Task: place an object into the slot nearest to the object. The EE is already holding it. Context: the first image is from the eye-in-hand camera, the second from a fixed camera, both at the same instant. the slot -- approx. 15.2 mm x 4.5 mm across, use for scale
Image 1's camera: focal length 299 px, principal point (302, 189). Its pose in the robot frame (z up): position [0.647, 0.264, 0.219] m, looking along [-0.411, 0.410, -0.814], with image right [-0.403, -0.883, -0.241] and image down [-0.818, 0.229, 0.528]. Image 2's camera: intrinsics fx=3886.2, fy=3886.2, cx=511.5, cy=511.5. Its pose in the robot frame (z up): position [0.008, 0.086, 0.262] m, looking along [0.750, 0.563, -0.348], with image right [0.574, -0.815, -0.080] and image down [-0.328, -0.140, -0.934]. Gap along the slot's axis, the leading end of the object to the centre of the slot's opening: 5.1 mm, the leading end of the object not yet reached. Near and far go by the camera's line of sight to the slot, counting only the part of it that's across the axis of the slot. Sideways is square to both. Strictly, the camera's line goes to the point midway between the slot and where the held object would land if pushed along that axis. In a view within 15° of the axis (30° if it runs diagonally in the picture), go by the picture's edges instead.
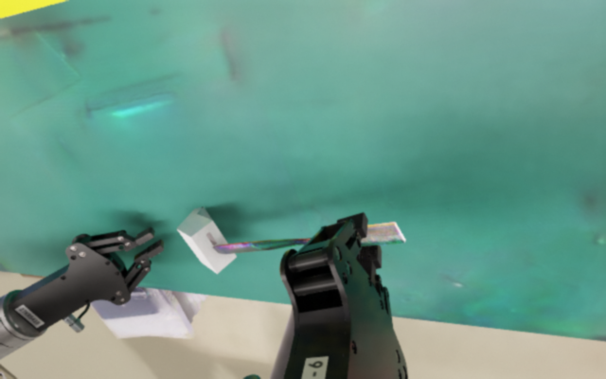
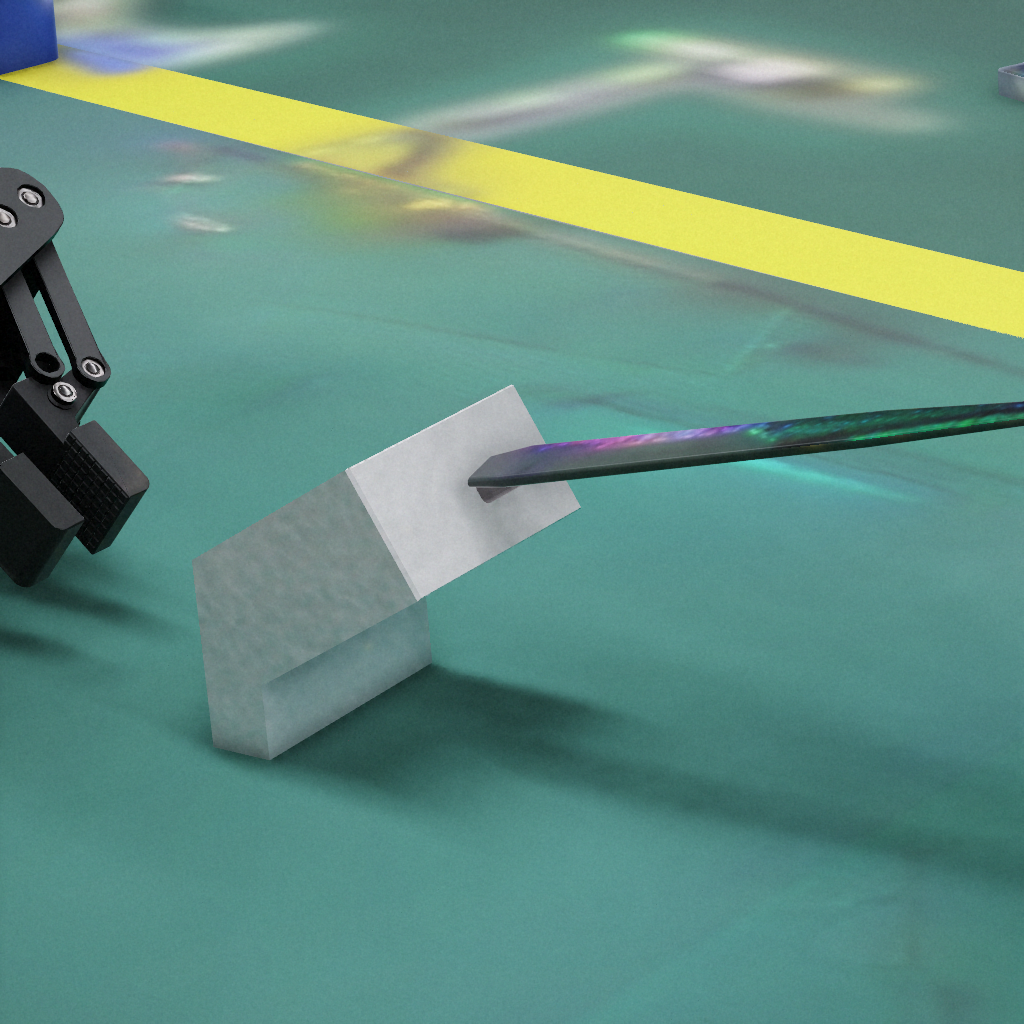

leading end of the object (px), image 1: (216, 250)
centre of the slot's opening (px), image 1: (211, 239)
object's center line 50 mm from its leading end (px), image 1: (250, 246)
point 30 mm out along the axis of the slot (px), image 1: (224, 245)
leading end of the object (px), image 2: (481, 471)
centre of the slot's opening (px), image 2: (504, 480)
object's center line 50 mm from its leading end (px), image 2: (727, 445)
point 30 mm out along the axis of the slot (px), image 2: (619, 416)
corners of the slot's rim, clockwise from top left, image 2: (472, 482), (523, 455), (535, 478), (485, 505)
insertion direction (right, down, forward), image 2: [-0.66, 0.36, 0.66]
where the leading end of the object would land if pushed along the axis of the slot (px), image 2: (462, 481)
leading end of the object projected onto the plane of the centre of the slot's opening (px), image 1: (214, 248)
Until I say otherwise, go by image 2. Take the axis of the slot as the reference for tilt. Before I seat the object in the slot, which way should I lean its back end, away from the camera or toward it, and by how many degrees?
Toward the camera, by 5 degrees.
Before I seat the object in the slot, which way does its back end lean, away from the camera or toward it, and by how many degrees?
Away from the camera, by 5 degrees.
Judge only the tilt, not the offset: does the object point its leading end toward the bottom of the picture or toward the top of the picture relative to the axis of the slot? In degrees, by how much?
up, 19°
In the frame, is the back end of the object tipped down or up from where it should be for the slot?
down
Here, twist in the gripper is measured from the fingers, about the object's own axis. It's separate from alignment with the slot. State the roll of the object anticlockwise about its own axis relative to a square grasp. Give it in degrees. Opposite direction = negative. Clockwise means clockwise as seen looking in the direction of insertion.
10
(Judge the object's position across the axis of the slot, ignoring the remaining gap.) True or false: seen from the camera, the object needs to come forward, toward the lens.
False
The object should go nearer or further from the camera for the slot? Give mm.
Further, 9.8 mm.
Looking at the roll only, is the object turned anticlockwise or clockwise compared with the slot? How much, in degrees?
anticlockwise, 10°
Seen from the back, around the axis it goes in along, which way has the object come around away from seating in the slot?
Counterclockwise
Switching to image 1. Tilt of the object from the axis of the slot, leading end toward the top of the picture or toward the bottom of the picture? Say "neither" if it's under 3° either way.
down
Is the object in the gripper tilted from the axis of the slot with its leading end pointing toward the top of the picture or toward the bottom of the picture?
down
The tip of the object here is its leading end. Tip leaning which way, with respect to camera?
Toward the camera.
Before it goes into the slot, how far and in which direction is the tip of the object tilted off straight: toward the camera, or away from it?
3° toward the camera
